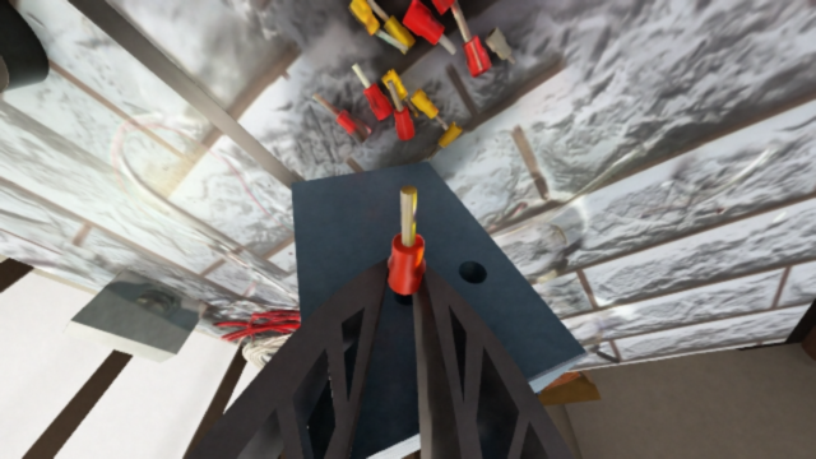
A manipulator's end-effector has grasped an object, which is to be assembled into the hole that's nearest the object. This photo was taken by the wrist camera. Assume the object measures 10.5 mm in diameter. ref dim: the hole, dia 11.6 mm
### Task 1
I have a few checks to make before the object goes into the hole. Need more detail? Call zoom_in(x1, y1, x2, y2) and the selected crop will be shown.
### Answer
zoom_in(260, 130, 540, 410)
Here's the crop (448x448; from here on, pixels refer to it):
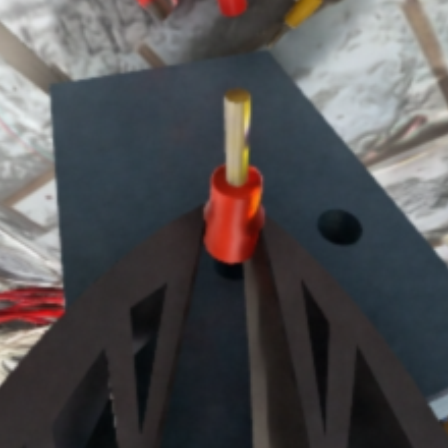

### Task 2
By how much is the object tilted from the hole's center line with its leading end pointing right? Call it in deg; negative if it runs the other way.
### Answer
-1

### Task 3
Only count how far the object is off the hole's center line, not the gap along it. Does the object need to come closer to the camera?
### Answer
No.

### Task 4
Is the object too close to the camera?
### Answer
Yes.

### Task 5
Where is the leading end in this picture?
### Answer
[232, 239]

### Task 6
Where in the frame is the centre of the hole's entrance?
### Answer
[234, 258]

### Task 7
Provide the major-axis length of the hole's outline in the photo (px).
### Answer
48 px

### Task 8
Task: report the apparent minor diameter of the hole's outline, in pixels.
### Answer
42 px

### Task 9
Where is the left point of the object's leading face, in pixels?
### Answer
[204, 237]

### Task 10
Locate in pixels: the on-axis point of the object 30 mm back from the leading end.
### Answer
[242, 111]

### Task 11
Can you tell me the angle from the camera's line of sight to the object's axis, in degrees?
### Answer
35 degrees

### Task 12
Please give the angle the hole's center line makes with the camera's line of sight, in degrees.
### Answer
33 degrees

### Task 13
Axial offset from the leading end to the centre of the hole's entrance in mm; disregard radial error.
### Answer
21.5 mm

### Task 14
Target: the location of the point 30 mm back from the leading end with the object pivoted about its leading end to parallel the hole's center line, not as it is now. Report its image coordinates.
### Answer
[237, 110]

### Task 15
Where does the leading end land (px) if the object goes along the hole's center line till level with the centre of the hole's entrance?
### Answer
[230, 296]
